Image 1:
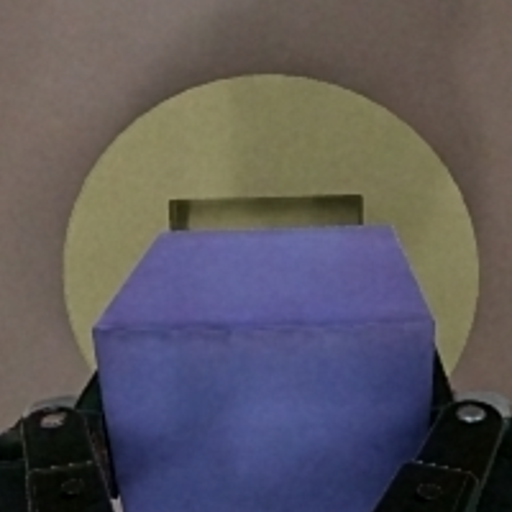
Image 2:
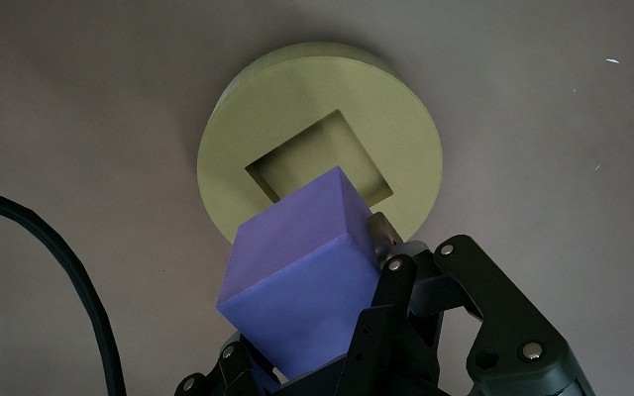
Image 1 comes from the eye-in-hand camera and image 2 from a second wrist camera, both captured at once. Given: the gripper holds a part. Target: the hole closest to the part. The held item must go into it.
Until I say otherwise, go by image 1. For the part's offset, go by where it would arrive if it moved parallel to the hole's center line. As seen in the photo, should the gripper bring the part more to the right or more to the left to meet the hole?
It should bring it more to the left.
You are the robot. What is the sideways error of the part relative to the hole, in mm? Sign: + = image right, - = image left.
+5 mm
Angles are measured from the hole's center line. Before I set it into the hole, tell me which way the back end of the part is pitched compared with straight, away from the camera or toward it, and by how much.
Away from the camera by 3°
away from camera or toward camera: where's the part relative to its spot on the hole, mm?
toward camera, 5 mm
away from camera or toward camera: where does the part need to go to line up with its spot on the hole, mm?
away from camera, 5 mm
